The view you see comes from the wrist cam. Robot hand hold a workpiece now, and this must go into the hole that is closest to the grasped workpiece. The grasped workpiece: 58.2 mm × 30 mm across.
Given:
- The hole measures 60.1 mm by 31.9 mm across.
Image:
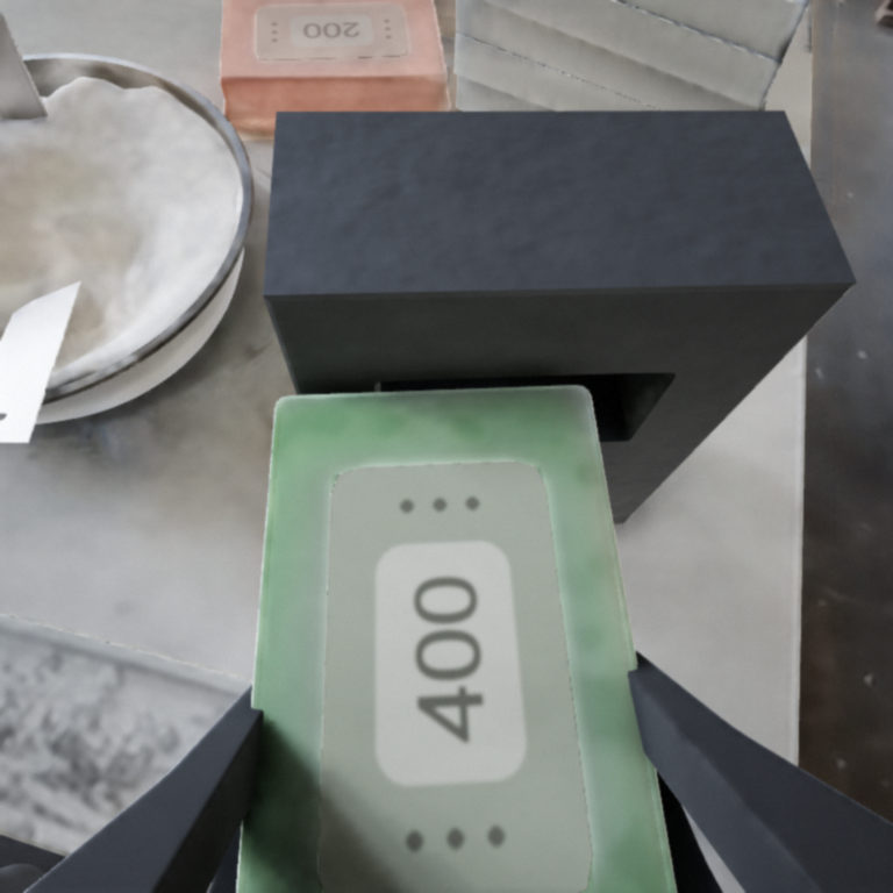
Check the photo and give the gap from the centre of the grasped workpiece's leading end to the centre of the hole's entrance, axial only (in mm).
4.4 mm

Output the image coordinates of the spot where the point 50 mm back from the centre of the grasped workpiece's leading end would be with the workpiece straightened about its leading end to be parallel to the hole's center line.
[450, 684]

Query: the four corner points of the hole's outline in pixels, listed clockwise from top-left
[373, 381], [679, 371], [629, 441], [381, 450]

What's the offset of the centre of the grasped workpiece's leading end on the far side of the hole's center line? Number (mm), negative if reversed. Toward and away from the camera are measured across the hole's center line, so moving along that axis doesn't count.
-7.6

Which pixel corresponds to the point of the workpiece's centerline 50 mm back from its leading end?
[446, 684]

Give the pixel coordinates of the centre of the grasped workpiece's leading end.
[434, 424]

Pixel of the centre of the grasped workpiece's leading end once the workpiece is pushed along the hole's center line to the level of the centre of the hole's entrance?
[433, 405]

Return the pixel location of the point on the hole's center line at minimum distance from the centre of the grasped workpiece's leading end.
[519, 432]

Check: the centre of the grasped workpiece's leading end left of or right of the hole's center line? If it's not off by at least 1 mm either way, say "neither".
left

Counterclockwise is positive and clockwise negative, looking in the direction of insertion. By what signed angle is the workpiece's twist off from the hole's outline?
+2°

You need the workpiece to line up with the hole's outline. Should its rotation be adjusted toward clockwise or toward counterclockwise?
It should be adjusted toward clockwise.

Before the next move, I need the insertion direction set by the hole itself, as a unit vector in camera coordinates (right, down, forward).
[-0.06, -0.91, 0.42]

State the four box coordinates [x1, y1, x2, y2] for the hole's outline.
[373, 371, 679, 450]

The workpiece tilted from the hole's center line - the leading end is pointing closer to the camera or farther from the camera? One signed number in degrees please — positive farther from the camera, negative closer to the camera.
1

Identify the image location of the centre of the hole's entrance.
[517, 414]

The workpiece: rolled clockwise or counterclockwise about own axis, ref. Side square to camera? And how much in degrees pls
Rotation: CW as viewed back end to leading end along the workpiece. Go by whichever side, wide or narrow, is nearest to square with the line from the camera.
clockwise, 1 degree

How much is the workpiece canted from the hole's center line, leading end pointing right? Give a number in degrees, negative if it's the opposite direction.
1

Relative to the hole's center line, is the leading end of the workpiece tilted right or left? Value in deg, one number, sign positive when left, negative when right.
-1
